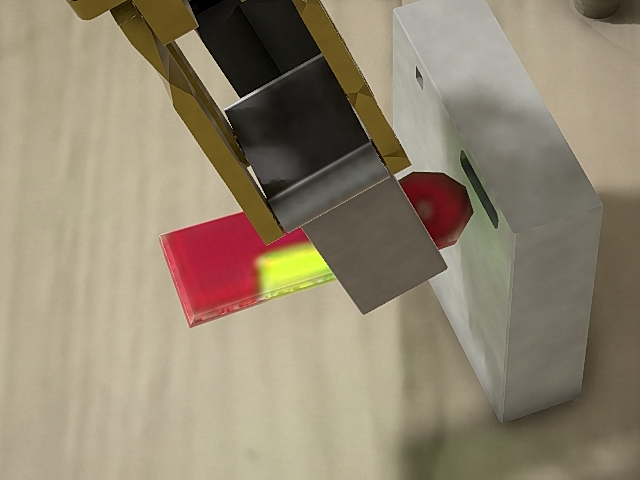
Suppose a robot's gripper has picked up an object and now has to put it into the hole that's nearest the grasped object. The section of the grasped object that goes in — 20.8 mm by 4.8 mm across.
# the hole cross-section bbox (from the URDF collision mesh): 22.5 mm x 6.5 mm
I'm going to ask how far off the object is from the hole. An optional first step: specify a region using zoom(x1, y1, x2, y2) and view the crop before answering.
zoom(140, 80, 530, 470)
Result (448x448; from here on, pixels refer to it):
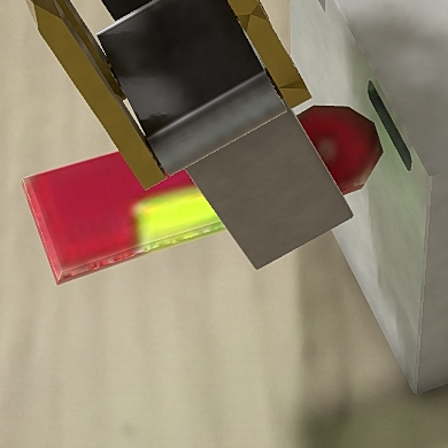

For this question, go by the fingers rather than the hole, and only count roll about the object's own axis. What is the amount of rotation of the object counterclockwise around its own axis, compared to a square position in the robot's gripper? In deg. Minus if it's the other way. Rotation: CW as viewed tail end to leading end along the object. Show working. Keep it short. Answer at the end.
Across its leading end, its midline runs from (369, 117) to (387, 157)
Square in the fingers, that would run from (368, 119) to (387, 154)
So it's rolled about 11° clockwise
=> -11

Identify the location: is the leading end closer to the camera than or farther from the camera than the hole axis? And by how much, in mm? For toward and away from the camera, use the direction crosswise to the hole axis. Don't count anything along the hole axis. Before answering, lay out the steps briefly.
Leading end at (378, 137), hole at (389, 125)
Gap along the axis ≈ 3.4 mm
Pushed straight in, it lands at (393, 132)
Its miss has a component of 2.0 px closer to the camera
Scale that way ≈ 1.32 px/mm
Offset = 2.0 / 1.32 = 1.5 mm
=> 1.5 mm closer

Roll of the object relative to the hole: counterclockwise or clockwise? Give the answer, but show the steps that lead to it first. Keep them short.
Across its leading end, its midline runs from (369, 117) to (387, 157)
Matched to the hole, that would run from (368, 119) to (387, 154)
So it's rolled about 10° clockwise
=> Clockwise

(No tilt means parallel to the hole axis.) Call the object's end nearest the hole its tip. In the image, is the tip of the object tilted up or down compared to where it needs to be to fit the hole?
down

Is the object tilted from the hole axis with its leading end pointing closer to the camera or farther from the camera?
Farther

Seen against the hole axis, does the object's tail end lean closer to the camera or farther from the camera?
Closer
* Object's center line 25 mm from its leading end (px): (262, 170)
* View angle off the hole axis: 75°
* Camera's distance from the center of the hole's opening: 52.4 cm
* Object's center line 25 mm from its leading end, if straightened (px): (261, 174)
